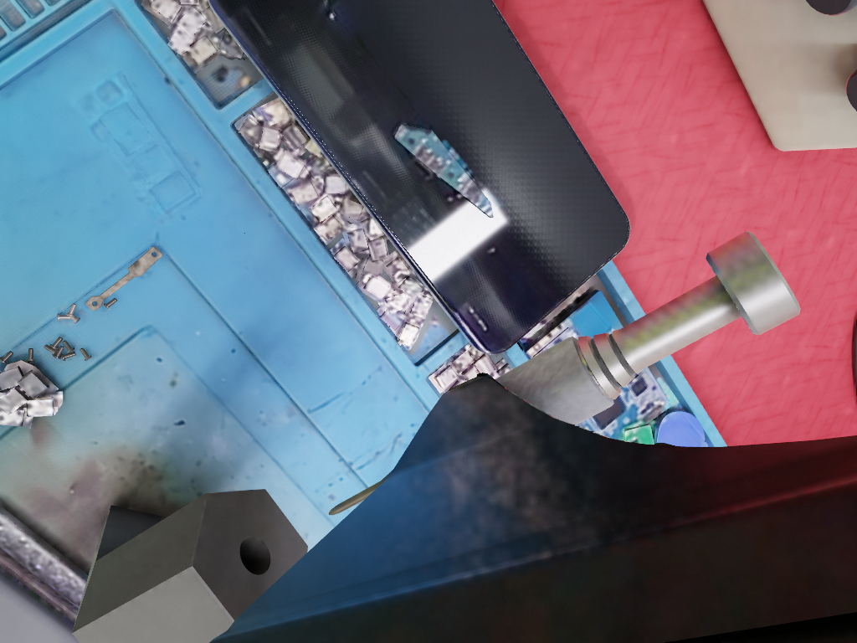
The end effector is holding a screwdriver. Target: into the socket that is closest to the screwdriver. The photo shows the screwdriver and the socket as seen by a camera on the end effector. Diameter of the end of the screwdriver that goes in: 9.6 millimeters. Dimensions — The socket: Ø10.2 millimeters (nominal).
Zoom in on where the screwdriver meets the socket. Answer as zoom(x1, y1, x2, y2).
zoom(170, 383, 430, 643)
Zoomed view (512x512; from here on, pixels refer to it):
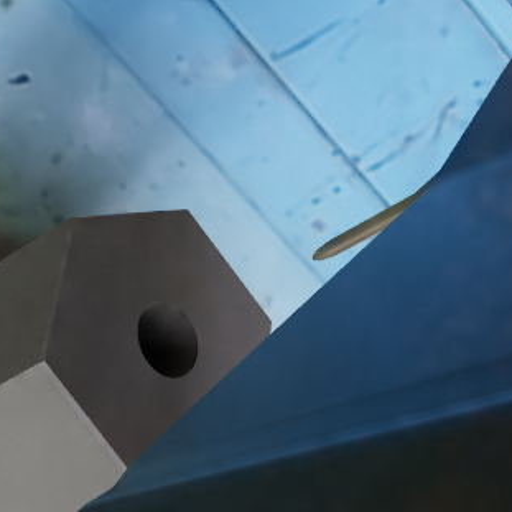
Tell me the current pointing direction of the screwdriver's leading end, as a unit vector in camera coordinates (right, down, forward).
[-0.80, 0.50, 0.33]
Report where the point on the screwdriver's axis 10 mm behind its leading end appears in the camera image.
(378, 223)
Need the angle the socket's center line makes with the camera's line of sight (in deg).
46°
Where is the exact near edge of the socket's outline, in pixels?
(142, 353)
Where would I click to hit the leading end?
(313, 258)
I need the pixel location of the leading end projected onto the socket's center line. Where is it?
(336, 248)
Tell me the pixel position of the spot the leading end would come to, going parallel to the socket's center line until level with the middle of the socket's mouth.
(142, 350)
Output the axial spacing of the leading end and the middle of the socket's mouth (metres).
0.0308 m
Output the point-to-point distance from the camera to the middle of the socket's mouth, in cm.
20.1 cm
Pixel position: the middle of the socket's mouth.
(168, 339)
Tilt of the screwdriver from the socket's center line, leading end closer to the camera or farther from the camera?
Closer
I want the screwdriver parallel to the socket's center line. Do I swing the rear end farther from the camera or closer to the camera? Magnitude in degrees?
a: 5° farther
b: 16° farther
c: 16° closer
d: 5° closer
d
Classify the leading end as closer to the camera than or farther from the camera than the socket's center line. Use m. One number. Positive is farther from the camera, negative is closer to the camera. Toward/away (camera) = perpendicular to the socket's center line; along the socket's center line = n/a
-0.0048
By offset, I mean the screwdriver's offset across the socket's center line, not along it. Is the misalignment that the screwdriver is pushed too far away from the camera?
No
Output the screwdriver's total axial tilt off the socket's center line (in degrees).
5°
